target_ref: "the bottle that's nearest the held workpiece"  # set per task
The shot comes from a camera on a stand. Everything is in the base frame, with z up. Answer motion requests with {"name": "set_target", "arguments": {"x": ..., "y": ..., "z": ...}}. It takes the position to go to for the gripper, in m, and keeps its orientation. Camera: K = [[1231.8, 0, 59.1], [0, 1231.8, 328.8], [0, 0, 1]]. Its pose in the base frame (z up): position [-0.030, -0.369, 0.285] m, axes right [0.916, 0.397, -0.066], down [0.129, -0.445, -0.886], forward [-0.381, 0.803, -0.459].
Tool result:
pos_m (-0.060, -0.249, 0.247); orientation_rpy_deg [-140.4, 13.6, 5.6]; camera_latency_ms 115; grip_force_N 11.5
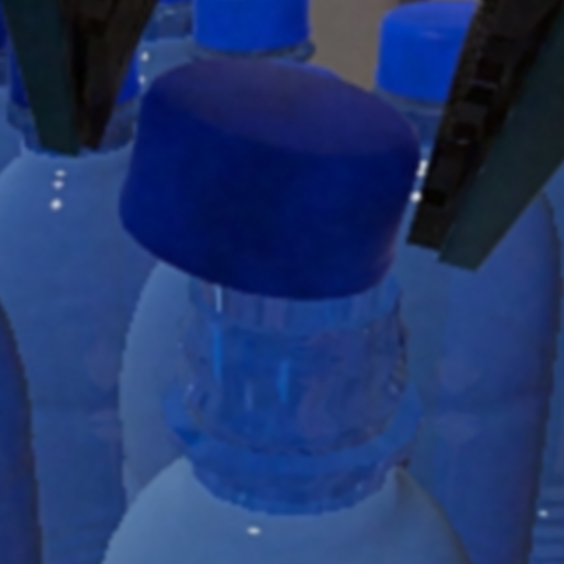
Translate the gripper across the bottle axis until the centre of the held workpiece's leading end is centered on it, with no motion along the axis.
{"name": "set_target", "arguments": {"x": -0.058, "y": -0.239, "z": 0.247}}
